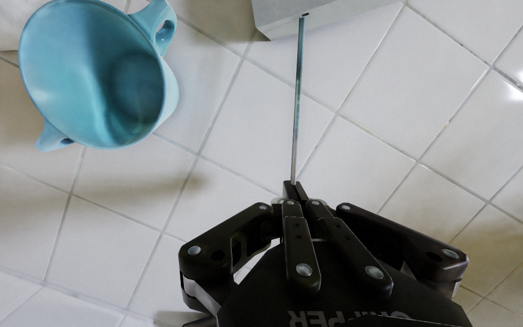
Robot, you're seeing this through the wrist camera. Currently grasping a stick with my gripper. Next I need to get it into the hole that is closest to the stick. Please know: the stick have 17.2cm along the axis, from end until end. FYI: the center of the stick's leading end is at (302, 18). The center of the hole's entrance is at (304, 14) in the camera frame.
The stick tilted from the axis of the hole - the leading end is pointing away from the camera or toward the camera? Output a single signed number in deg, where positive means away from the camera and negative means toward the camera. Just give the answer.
11.9
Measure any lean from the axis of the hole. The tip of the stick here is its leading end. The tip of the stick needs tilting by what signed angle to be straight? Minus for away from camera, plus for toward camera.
+11.9°
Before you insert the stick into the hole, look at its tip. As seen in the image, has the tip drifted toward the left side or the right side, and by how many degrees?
The right side, 9.3 degrees
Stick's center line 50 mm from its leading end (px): (298, 88)
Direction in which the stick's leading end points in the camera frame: [0.03, -0.99, -0.12]
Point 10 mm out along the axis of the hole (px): (306, 30)
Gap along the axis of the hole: 1 mm
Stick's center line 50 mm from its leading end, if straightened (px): (309, 89)
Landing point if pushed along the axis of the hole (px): (302, 16)
